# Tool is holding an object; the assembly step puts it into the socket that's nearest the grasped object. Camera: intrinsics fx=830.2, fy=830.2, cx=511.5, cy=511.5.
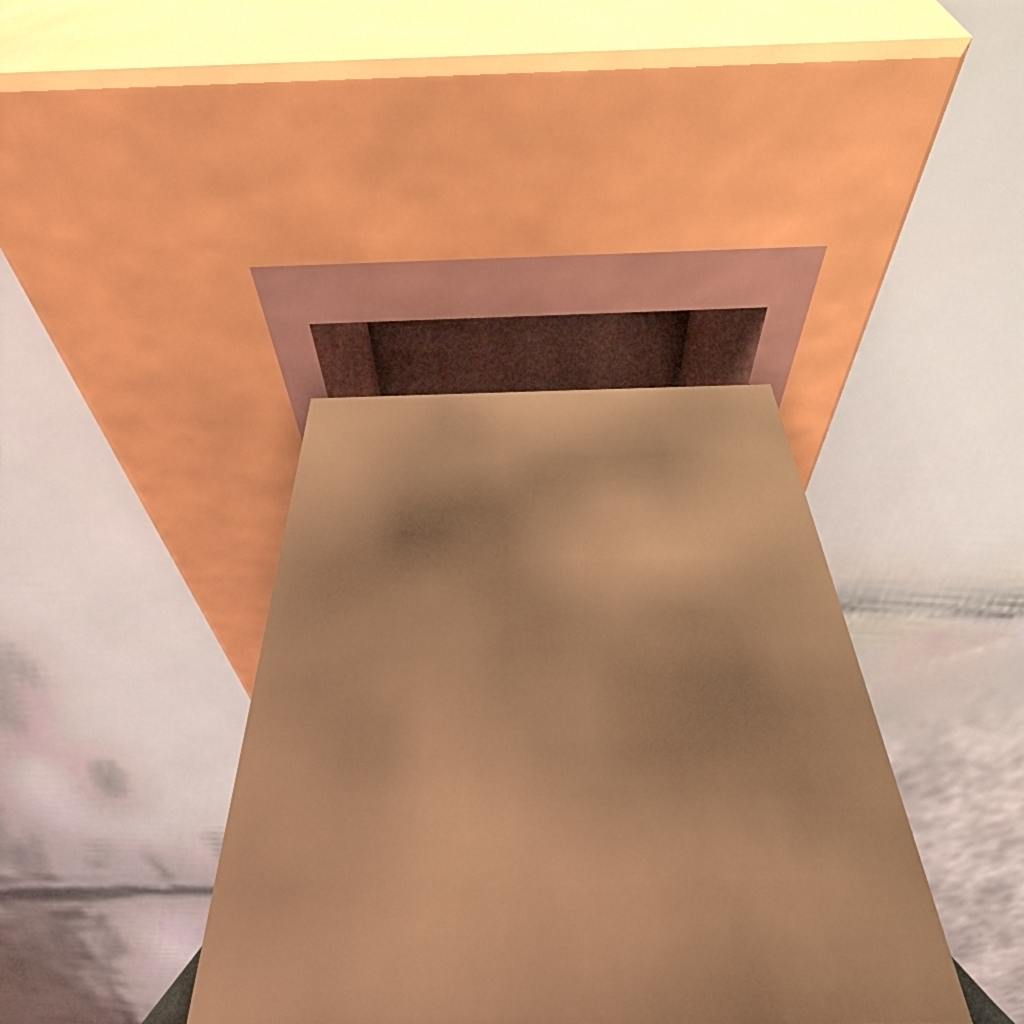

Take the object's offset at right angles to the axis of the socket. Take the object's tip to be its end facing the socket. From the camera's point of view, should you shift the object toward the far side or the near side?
The near side

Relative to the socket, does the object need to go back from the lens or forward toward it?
Forward toward the lens, 4 mm.

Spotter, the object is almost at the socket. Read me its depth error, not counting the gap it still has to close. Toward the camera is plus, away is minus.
-4 mm
